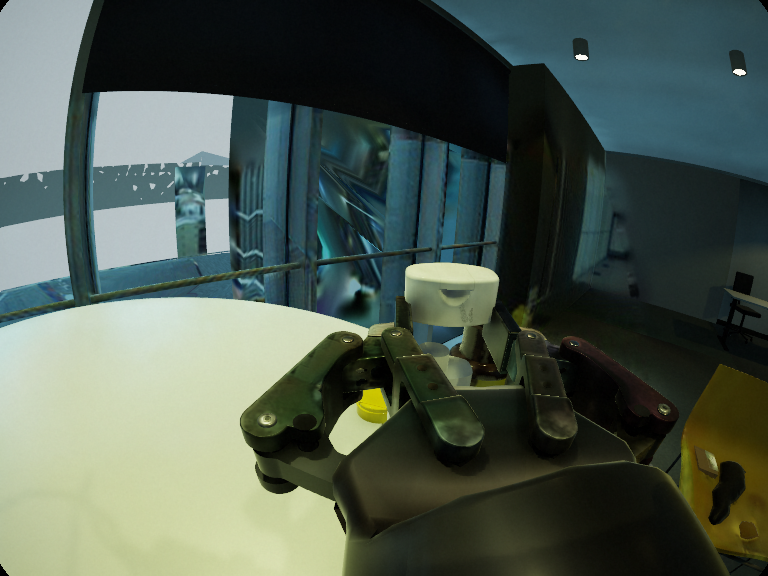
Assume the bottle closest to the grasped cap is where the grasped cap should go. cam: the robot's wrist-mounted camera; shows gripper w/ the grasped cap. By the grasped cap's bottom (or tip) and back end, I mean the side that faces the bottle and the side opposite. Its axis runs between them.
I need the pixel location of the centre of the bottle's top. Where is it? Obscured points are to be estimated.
(433, 349)
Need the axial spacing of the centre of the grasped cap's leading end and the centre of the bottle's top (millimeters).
21.1
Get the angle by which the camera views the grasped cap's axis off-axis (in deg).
65
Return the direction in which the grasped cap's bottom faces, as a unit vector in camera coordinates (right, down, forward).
[-0.02, 0.93, 0.36]
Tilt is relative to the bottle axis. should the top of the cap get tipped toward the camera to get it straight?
no
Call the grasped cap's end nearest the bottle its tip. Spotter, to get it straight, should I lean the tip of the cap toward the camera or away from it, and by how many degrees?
Toward the camera, 5°
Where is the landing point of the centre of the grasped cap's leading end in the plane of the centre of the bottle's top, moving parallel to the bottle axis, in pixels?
(443, 350)
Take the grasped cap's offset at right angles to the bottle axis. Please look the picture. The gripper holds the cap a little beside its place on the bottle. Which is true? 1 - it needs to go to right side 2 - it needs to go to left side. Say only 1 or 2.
2
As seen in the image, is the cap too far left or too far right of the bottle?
Too far right
